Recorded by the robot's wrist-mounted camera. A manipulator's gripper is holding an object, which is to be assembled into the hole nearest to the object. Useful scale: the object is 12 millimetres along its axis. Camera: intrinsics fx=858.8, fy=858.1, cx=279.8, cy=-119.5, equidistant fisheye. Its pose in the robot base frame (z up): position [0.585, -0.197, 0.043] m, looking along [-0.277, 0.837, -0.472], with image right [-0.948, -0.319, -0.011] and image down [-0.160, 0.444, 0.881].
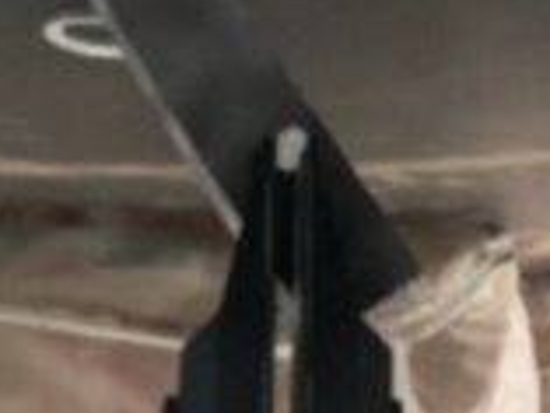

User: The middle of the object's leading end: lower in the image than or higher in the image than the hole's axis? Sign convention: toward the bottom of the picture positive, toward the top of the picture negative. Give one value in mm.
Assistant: -1.1
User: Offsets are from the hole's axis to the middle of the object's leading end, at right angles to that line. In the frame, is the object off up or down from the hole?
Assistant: up
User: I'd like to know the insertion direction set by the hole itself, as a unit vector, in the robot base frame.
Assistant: [-0.22, 0.98, 0.00]
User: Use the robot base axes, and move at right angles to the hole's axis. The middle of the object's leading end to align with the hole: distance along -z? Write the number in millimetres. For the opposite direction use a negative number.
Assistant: -1.1
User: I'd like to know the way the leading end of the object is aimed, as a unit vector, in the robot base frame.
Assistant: [-0.24, 0.97, -0.01]
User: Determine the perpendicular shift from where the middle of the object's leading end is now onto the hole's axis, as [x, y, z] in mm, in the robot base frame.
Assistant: [2.4, 0.5, 1.1]
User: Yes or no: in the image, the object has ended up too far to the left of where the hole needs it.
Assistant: No
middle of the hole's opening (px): (268, 163)
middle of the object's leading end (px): (286, 152)
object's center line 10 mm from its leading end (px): (292, 141)
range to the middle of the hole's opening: 14.1 cm
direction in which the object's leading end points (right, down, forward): [-0.09, 0.46, 0.88]
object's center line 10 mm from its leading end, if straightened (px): (293, 141)
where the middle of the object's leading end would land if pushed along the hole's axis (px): (283, 156)
